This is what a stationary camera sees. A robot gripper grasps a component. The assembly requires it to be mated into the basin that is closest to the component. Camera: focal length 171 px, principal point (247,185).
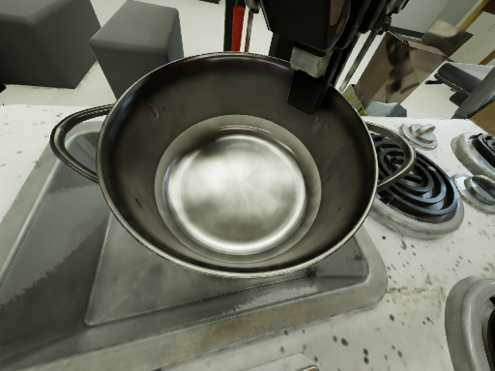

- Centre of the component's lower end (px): (240,183)
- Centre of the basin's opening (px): (209,197)
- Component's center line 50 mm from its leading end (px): (245,143)
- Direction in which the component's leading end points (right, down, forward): [-0.10, 0.43, 0.90]
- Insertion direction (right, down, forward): [-0.16, 0.55, 0.82]
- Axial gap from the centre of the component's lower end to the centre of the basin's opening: 10.4 mm
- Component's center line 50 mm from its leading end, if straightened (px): (251,134)
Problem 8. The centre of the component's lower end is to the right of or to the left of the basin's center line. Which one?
Right
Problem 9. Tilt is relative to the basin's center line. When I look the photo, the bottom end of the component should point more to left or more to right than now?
left
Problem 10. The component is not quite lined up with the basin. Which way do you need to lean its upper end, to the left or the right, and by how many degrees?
To the right, 4°
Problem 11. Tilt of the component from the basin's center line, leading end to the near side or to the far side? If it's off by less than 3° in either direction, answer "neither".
Far side
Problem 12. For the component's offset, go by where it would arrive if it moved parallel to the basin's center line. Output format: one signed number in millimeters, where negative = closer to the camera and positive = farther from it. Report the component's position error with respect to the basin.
9.2
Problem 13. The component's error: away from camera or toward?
Away from the camera.
